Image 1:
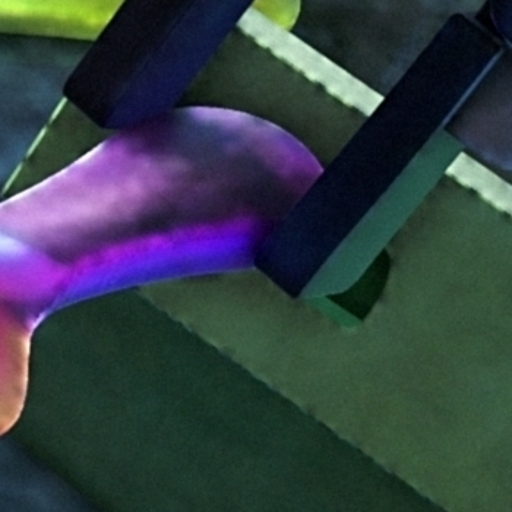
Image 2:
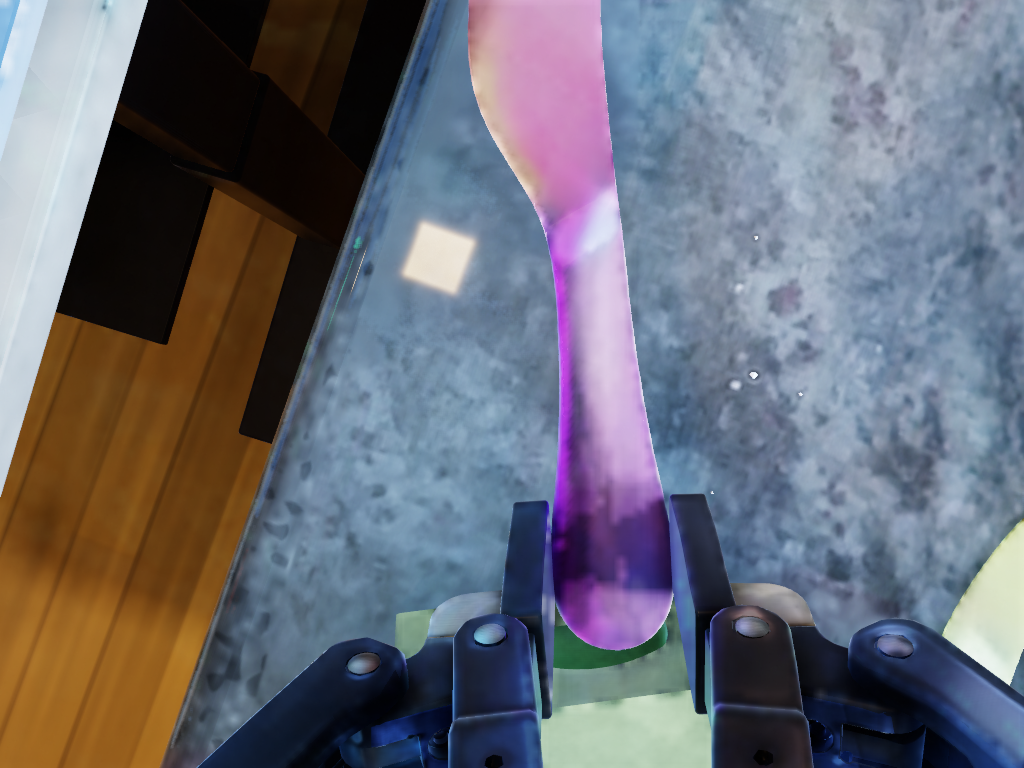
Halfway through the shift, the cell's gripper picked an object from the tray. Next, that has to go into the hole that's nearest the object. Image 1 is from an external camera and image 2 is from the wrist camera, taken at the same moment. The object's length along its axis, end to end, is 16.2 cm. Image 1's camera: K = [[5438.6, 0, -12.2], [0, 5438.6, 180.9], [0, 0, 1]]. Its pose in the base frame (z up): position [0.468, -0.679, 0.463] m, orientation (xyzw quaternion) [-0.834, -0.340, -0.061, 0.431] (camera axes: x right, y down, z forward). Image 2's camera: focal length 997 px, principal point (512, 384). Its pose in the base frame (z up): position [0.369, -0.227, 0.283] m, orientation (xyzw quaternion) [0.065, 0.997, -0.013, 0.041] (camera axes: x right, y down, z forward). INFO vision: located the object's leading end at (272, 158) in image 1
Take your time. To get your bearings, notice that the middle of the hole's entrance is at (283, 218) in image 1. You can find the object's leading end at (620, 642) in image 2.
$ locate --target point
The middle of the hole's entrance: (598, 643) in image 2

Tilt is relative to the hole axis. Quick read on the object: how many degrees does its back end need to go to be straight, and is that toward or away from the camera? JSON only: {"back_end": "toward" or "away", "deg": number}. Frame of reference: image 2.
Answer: {"back_end": "toward", "deg": 14}

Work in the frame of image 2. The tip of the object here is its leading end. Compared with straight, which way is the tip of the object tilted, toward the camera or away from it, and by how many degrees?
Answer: Toward the camera, 14°

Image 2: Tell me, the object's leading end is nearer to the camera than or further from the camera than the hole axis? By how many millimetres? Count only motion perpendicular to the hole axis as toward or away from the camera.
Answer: 5.1 mm nearer

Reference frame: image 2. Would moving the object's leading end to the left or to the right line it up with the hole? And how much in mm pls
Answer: 4.6 mm left
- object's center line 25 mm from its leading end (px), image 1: (194, 190)
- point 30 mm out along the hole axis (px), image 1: (227, 210)
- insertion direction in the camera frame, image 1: [0.26, 0.04, 0.96]
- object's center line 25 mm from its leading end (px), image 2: (610, 527)
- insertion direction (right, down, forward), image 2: [0.11, 0.86, 0.49]
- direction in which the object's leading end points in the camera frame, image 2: [0.11, 0.95, 0.28]
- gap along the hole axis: 4.9 mm
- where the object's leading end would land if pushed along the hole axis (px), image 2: (622, 660)
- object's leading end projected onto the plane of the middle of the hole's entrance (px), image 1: (281, 160)

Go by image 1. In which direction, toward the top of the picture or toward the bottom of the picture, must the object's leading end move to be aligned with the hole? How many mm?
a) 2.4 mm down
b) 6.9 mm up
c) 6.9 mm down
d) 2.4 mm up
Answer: c
